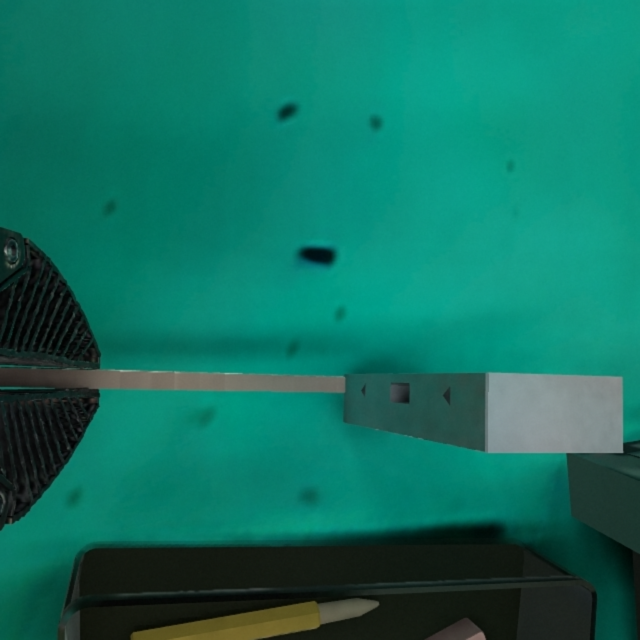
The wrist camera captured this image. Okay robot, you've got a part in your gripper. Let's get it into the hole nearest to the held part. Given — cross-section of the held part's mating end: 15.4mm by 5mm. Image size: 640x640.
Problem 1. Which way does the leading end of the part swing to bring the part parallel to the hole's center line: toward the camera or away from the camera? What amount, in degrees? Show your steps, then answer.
If it were straight, the part would be seen about 73° from end-on
It's seen about 60° from end-on
Its tail end leans 73 - 60 = 13° toward the camera, so its leading end points away from the camera
=> toward, 13 deg

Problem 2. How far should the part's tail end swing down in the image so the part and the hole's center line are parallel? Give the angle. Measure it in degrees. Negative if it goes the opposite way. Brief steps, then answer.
Leading end at (335, 384)
50 mm back along its center line: (183, 380)
If it were straight, that would be at (176, 379)
The difference has a component of 0.8 px down in the image
At about 3.42 px/mm, that's 0.8 / 3.42 = 0.2 mm
Its tail end leans asin(0.2 / 50) = 0° that way
=> 0

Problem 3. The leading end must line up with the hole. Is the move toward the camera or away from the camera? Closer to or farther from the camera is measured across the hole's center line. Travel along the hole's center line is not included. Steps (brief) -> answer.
Leading end at (335, 384), hole at (399, 392)
Gap along the axis ≈ 23.1 mm
Pushed straight in, it lands at (402, 385)
Its miss has a component of 2.9 px toward the camera
Scale that way ≈ 1.14 px/mm
Offset = 2.9 / 1.14 = 2.5 mm
=> away

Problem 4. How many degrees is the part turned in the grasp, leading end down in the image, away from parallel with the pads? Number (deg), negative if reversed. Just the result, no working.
0

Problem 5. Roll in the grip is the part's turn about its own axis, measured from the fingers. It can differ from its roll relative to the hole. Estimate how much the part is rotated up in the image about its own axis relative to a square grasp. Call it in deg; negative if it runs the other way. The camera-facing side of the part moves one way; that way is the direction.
0
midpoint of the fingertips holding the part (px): (55, 377)
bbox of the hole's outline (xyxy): [390, 382, 409, 403]
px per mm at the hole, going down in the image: 3.0
